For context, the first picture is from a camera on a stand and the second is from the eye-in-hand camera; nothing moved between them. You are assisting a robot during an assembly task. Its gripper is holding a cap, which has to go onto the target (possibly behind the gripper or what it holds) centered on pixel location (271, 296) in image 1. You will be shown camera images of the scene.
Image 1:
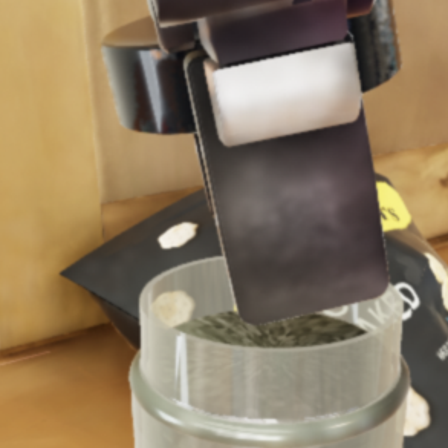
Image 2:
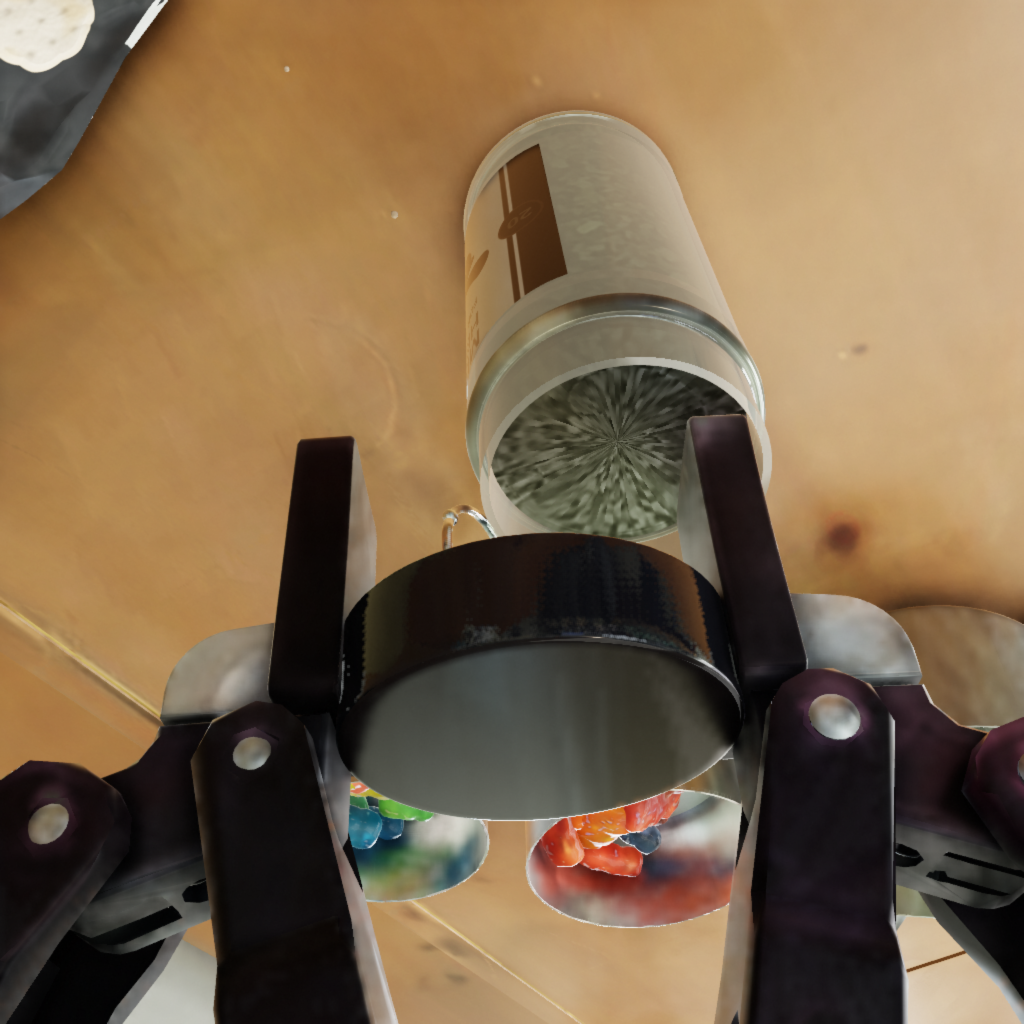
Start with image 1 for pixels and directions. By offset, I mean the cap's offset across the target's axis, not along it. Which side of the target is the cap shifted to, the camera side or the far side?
The far side, 14 mm.

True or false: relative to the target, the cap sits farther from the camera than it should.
True

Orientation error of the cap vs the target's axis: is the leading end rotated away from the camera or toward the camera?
Away

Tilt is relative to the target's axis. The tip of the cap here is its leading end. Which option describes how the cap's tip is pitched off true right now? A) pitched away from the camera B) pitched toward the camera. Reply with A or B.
A

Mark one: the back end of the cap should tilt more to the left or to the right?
right

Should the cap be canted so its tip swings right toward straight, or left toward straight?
Left
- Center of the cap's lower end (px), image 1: [260, 89]
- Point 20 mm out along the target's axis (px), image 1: [274, 168]
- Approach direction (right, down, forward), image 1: [-0.03, 0.93, 0.36]
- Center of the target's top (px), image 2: [626, 483]
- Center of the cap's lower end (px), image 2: [533, 646]
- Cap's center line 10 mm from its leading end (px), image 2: [540, 724]
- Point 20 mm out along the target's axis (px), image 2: [646, 583]
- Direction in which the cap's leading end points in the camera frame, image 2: [-0.06, -0.79, 0.61]
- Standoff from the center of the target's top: 0.029 m
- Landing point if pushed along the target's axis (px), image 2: [522, 492]
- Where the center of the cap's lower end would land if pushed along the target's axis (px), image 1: [257, 264]

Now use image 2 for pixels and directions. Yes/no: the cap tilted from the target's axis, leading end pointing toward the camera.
Yes
